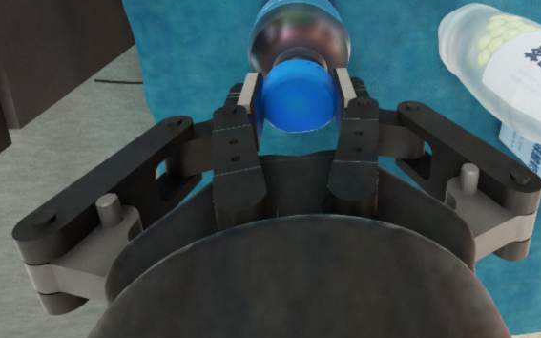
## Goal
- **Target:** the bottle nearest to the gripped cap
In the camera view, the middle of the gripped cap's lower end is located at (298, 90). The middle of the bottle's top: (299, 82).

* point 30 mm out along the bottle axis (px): (299, 110)
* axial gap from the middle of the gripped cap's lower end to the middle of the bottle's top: 6 mm
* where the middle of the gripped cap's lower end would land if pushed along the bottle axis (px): (298, 85)
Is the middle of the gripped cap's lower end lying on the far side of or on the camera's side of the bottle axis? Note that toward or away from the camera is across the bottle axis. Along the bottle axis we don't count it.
far side
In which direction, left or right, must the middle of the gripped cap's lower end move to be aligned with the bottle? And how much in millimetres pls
0 mm
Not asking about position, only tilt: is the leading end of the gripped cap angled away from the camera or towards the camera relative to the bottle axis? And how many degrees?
7° towards
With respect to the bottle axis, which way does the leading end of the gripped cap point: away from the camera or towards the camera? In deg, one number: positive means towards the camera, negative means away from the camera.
7
